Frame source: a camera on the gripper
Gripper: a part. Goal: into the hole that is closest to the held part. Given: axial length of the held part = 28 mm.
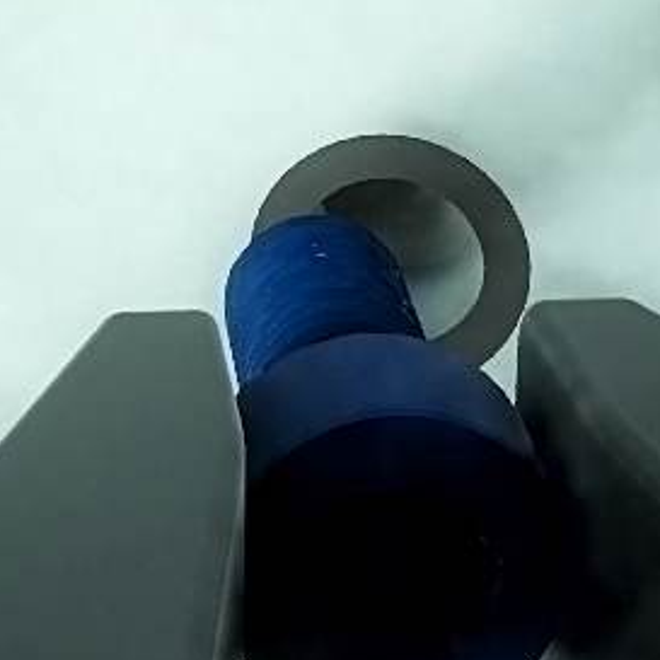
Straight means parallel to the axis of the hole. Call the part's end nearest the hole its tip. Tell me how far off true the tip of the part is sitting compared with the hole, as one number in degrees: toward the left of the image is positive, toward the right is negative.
12°
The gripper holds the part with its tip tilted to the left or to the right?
The tip is tilted to the left.
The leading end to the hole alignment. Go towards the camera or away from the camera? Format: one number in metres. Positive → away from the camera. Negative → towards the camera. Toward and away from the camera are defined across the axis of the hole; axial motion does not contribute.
0.0002
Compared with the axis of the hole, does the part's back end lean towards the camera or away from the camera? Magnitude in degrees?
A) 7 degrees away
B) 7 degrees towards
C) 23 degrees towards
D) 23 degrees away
B
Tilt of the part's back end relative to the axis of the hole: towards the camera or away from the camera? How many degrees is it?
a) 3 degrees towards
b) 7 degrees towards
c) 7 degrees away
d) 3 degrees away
b
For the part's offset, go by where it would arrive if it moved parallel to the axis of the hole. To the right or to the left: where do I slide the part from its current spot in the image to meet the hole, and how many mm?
To the right, 3.0 mm
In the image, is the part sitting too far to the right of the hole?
No
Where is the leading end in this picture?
[312, 294]
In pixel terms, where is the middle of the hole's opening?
[388, 266]
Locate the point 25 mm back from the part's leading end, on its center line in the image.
[383, 538]
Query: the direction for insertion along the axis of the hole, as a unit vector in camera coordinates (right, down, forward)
[0.20, -0.31, 0.93]
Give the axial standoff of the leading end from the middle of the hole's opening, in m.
0.0056 m
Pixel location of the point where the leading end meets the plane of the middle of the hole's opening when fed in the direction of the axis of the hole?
[326, 244]
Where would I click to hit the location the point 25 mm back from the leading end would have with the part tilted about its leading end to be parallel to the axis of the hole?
[231, 575]
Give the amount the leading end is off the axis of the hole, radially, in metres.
0.0031 m
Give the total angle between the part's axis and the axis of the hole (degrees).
13 degrees
